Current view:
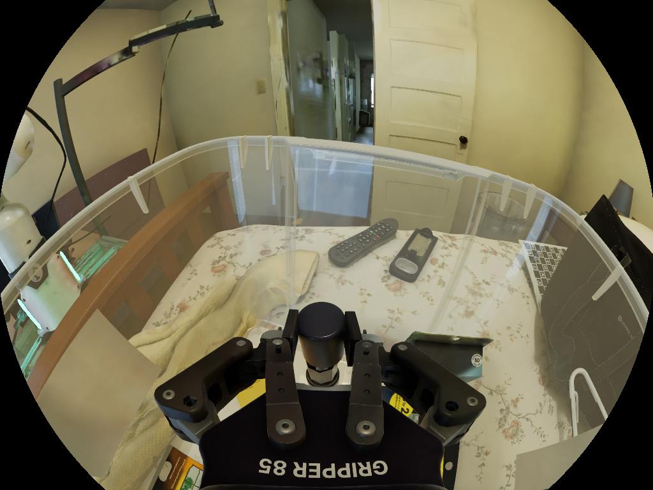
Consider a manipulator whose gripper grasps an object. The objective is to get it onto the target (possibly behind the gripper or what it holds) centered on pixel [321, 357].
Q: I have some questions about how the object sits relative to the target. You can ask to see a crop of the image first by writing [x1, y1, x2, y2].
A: [280, 290, 380, 390]
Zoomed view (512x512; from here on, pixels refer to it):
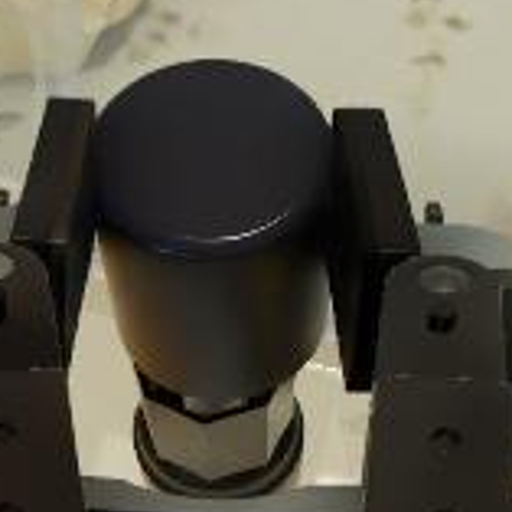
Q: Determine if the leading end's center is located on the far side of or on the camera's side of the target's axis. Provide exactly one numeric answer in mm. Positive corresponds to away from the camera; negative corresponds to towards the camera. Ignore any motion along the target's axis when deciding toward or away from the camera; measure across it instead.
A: 2
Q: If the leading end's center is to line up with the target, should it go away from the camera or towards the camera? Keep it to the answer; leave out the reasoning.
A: Towards
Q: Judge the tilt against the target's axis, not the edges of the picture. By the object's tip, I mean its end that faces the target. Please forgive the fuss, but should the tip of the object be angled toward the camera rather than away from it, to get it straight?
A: No
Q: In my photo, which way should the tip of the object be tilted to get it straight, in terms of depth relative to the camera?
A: Away from the camera
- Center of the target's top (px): (211, 347)
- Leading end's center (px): (221, 306)
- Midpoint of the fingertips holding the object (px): (212, 156)
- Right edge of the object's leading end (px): (328, 296)
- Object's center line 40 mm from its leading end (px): (210, 163)
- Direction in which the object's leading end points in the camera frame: [0.03, 0.82, 0.56]
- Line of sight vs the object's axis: 29 degrees
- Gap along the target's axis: 13 mm
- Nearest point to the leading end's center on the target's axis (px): (208, 316)
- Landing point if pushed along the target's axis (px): (224, 337)
